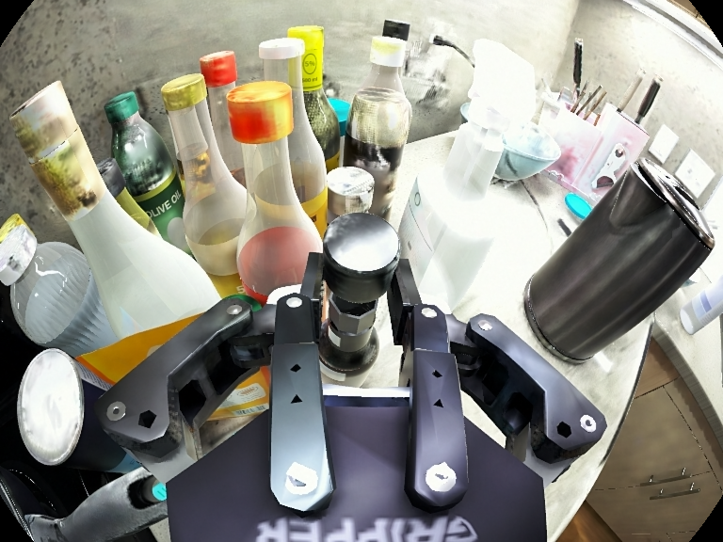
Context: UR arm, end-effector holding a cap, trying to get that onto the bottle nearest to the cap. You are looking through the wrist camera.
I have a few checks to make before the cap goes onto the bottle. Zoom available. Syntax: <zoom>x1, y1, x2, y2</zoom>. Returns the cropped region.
<zoom>280, 230, 410, 360</zoom>
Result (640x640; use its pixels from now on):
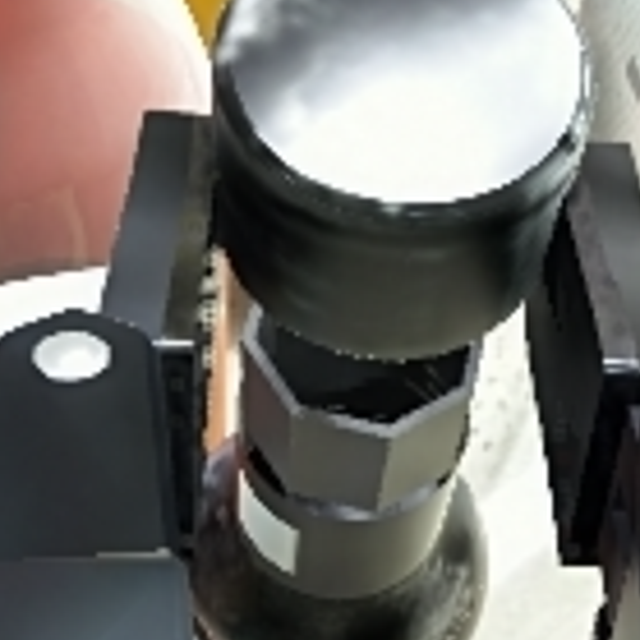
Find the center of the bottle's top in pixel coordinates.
(368, 325)
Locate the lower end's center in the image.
(383, 206)
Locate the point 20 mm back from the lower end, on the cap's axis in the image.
(399, 83)
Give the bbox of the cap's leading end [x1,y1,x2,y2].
[213, 69, 551, 361]
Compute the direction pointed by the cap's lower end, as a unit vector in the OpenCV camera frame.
[-0.08, 0.53, 0.84]
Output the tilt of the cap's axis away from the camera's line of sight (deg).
32°
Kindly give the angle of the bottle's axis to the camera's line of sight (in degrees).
31°
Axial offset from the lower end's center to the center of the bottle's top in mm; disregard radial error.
24 mm
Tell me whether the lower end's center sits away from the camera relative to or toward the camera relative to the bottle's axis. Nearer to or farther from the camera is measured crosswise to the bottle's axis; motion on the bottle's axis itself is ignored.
Toward
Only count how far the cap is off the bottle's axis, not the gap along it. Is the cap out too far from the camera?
No
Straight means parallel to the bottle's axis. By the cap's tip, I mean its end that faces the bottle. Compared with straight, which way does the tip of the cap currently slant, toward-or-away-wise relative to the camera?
Away from the camera
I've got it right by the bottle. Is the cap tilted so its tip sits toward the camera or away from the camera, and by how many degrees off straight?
Tip away from the camera, 3°
